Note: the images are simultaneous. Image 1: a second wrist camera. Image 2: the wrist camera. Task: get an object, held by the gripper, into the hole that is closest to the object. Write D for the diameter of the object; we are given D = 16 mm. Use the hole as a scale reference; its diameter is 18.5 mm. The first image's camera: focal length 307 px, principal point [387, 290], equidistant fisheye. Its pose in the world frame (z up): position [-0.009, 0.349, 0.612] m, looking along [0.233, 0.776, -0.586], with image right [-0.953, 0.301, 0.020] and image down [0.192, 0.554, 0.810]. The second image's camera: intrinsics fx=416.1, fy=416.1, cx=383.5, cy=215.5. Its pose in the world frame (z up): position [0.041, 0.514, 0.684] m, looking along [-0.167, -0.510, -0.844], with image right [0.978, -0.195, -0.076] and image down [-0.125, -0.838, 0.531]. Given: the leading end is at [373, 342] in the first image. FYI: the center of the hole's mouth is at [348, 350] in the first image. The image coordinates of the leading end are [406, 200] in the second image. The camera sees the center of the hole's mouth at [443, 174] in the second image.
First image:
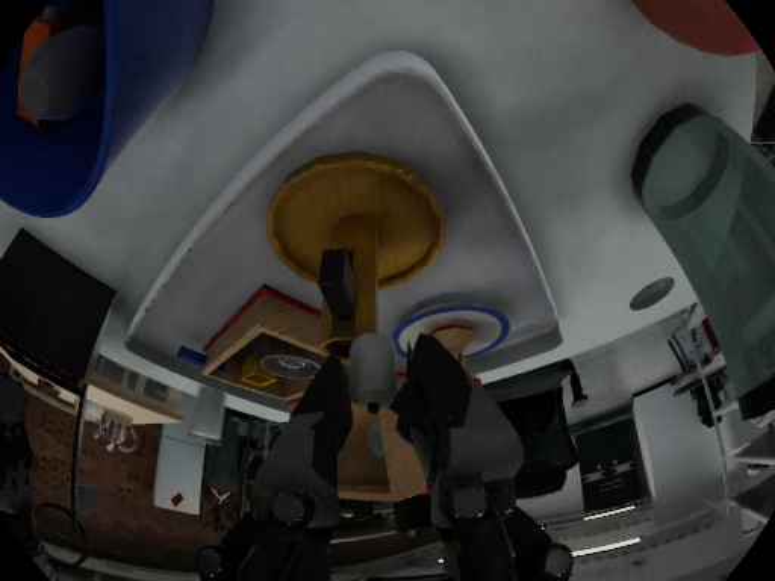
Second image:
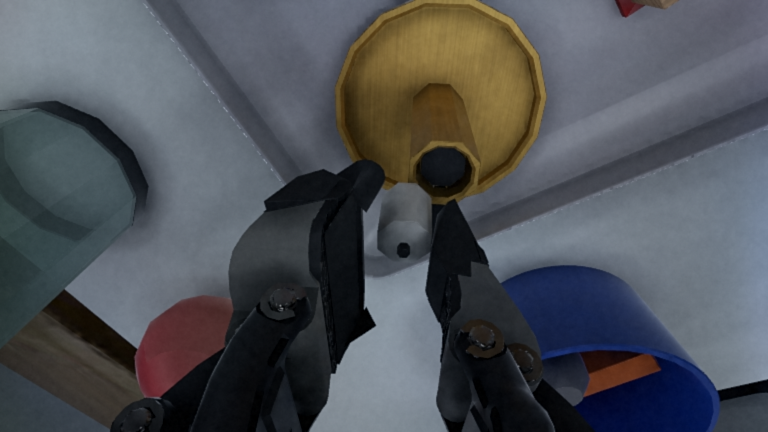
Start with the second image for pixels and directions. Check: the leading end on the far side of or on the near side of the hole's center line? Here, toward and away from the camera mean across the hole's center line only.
Far side
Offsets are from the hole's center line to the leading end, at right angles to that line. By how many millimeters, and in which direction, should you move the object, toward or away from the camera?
8.5 mm toward the camera
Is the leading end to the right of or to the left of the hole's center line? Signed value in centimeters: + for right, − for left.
-1.23
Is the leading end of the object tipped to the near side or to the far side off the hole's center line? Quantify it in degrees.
Near side, 5°
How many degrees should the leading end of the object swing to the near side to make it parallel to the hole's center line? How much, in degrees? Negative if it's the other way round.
-5
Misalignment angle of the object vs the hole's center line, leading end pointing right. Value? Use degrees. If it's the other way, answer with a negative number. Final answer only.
1
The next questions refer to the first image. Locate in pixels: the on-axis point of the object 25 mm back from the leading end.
[373, 406]
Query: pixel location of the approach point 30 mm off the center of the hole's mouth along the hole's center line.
[346, 423]
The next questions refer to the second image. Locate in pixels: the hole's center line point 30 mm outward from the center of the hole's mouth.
[448, 224]
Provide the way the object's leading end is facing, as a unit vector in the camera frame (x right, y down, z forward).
[0.08, -0.60, 0.79]
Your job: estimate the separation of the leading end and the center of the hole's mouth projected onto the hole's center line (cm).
0.16 cm
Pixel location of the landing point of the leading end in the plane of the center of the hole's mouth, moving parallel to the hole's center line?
[407, 197]
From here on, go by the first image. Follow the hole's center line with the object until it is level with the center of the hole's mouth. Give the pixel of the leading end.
[373, 339]
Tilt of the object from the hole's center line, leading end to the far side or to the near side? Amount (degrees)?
Far side, 5°
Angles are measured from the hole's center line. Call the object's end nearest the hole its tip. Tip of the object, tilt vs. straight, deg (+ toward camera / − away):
-5°
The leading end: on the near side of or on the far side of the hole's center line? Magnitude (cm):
Near side, 1.14 cm
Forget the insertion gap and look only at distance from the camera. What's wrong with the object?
Too close to the camera.
